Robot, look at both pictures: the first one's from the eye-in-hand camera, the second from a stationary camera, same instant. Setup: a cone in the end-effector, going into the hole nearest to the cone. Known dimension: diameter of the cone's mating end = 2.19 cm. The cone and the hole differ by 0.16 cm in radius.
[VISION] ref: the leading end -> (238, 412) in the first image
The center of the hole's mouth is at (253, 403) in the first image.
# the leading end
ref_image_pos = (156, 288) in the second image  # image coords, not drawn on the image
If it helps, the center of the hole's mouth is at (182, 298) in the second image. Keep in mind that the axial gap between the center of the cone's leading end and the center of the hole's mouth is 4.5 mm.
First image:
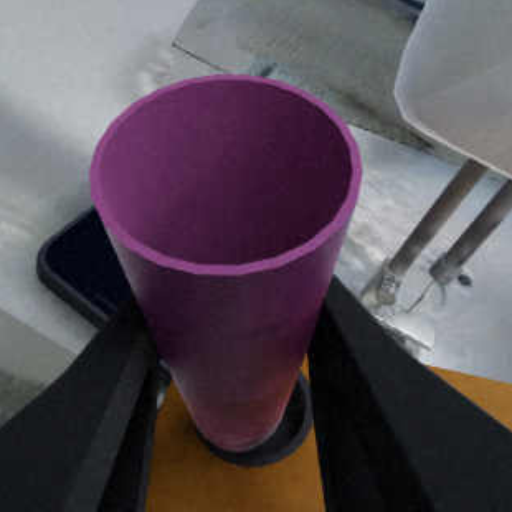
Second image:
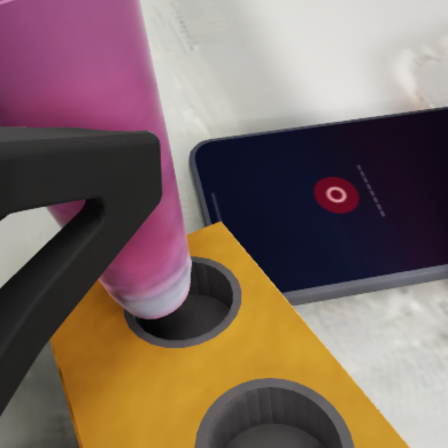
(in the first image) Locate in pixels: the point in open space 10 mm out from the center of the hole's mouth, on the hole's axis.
(251, 378)
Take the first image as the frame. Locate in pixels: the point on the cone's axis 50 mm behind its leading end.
(234, 296)
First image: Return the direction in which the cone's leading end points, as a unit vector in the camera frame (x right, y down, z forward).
[0.00, 0.74, 0.68]
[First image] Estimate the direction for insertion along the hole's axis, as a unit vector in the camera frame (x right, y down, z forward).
[0.03, 0.83, 0.55]
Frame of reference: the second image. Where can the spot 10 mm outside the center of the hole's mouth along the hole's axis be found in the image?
(176, 268)
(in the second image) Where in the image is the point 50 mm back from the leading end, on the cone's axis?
(88, 129)
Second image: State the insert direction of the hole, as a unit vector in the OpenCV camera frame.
[0.15, 0.87, 0.47]
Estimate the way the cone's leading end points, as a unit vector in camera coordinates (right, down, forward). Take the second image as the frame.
[0.24, 0.79, 0.56]
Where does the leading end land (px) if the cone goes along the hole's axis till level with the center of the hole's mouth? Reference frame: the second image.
(159, 301)
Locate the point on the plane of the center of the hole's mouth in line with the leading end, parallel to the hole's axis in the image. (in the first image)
(238, 422)
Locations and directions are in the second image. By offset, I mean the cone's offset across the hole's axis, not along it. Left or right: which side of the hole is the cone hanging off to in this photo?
left
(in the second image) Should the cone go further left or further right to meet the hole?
right
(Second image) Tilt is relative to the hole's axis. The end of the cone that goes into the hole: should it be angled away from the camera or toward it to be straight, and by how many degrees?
Toward the camera, 6°
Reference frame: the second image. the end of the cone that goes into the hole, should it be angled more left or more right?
left
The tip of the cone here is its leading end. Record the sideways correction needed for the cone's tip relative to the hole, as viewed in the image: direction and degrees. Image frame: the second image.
Left, 7°
